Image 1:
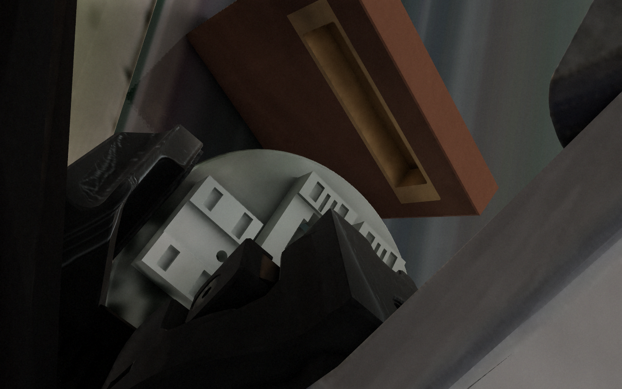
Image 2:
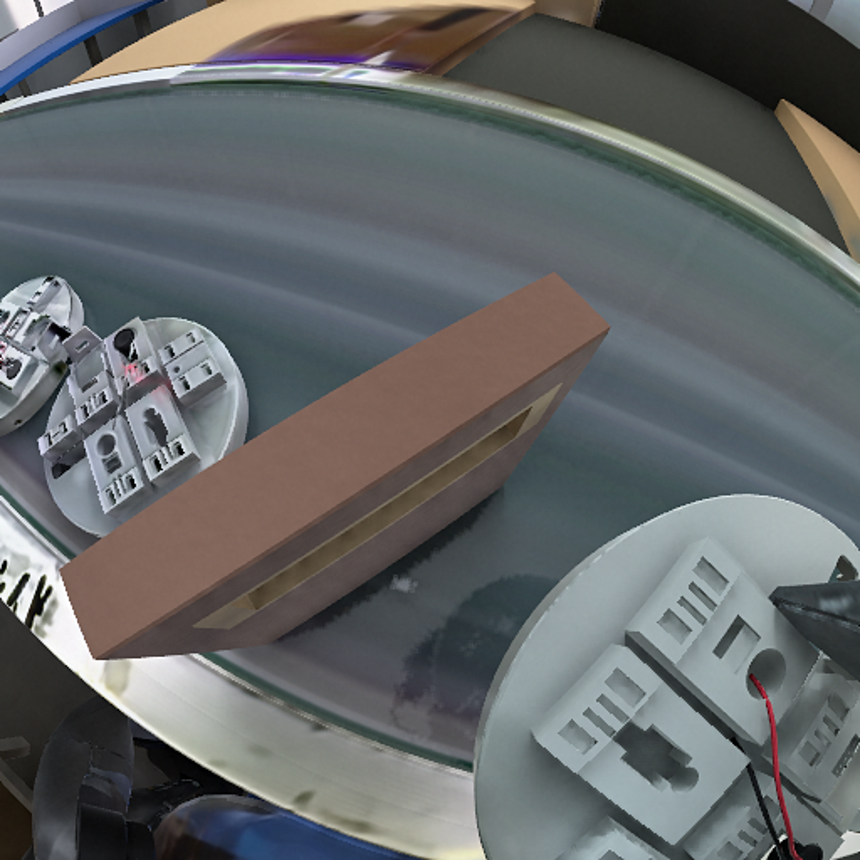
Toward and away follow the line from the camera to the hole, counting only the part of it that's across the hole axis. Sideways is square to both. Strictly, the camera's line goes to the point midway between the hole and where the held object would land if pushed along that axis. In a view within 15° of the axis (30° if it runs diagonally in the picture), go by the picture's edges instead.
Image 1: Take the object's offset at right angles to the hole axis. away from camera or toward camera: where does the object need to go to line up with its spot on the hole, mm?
toward camera, 2.3 mm
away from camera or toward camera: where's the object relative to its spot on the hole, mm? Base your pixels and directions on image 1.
away from camera, 2.3 mm
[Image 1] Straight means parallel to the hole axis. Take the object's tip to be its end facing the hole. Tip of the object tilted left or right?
Left
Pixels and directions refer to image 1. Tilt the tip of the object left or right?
Right
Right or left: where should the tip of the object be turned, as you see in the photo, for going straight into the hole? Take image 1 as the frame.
right
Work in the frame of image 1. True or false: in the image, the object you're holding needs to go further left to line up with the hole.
True
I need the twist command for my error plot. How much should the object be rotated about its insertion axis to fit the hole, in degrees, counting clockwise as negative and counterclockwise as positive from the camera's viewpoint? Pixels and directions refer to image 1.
-8°
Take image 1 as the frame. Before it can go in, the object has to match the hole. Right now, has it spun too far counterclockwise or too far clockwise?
counterclockwise
